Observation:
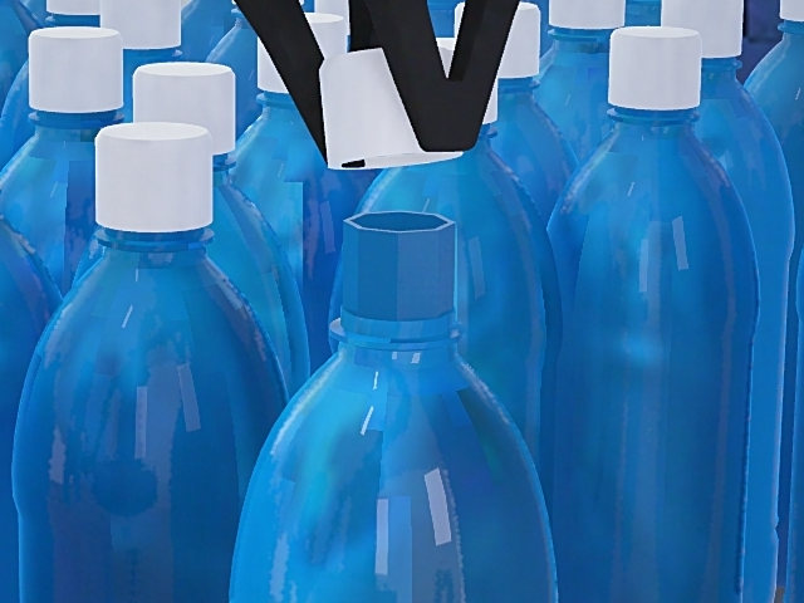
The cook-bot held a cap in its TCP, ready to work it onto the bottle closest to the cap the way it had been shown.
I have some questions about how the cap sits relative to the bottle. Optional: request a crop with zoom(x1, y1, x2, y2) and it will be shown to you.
zoom(260, 0, 520, 260)
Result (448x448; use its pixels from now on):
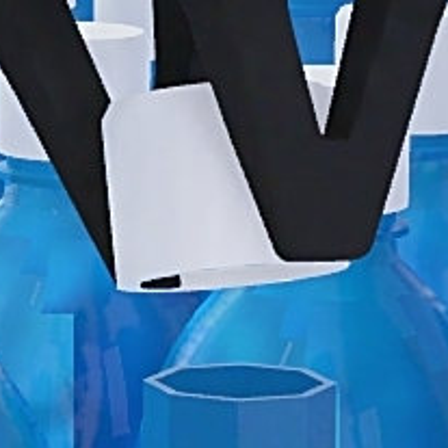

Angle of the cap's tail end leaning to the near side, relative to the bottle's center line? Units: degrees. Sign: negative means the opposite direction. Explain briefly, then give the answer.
If it were straight, the cap would be seen about 80° from end-on
It's seen about 95° from end-on
Its tail end leans 95 - 80 = 15° to the far side, so its lower end points to the near side
Answer: -15

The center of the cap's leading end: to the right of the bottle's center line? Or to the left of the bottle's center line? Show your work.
Lower end at (233, 276), bottle at (240, 381)
Gap along the axis ≈ 14.3 mm
Pushed straight on, it lands at (231, 383)
Its miss has a component of 8.4 px left
Scale that way ≈ 7.55 px/mm
Offset = 8.4 / 7.55 = 1.1 mm
Answer: left

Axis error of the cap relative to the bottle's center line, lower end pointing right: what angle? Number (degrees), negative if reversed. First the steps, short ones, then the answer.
Lower end at (233, 276)
20 mm back along its center line: (218, 126)
If it were straight, that would be at (235, 126)
The difference has a component of 16.8 px left
At about 7.62 px/mm, that's 16.8 / 7.62 = 2.2 mm
Its tail end leans asin(2.2 / 20) = 6° that way, so its lower end points right
Answer: +6

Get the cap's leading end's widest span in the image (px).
233

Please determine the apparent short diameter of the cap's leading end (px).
21

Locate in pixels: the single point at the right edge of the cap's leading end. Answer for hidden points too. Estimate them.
(349, 265)

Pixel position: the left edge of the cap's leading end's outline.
(116, 288)

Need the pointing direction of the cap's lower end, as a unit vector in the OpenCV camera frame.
[0.10, 0.99, -0.04]
